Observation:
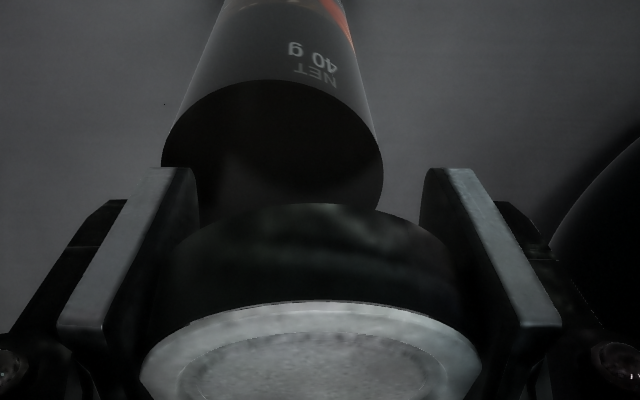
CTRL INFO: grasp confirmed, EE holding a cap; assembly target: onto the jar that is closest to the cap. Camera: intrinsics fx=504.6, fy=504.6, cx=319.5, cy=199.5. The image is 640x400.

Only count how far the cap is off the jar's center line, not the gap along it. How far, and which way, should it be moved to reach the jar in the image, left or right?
6.1 mm left

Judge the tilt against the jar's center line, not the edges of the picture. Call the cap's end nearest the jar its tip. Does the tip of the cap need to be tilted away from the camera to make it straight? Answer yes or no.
yes
